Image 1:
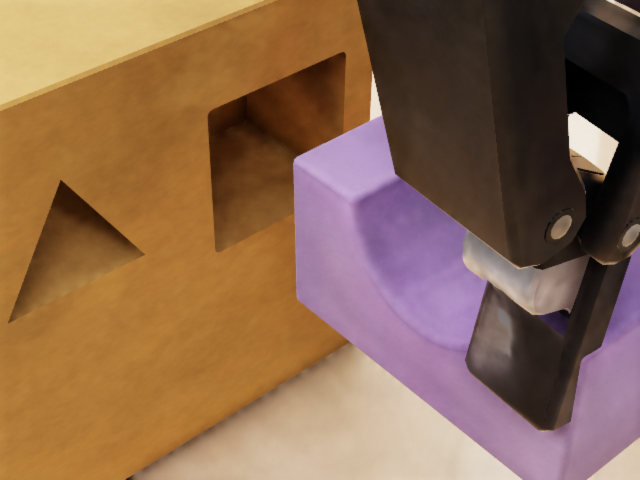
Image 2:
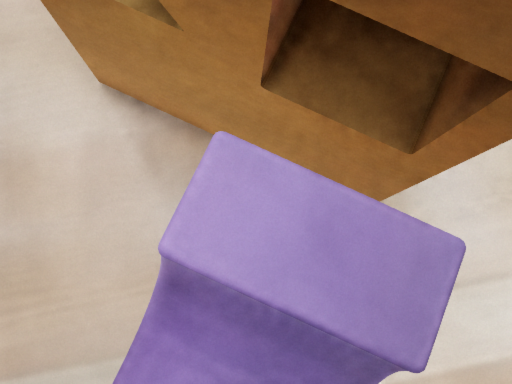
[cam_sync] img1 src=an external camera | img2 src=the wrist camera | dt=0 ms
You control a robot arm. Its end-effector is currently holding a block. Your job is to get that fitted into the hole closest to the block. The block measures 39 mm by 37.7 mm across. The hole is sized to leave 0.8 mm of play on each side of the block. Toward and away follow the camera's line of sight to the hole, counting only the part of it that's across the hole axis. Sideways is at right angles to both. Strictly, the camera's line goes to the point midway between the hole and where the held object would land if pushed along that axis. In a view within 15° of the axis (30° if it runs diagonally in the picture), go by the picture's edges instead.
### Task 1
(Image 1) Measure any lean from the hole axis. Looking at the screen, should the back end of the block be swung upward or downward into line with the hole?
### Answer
downward
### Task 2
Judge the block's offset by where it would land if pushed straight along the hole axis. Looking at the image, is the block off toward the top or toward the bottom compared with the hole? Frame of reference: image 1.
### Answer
It's off toward the top of the image.
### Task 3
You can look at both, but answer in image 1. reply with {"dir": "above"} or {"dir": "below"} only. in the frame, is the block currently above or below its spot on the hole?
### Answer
{"dir": "above"}
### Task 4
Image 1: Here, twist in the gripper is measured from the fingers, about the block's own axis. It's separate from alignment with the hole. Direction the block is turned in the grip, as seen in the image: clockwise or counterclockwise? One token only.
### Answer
counterclockwise
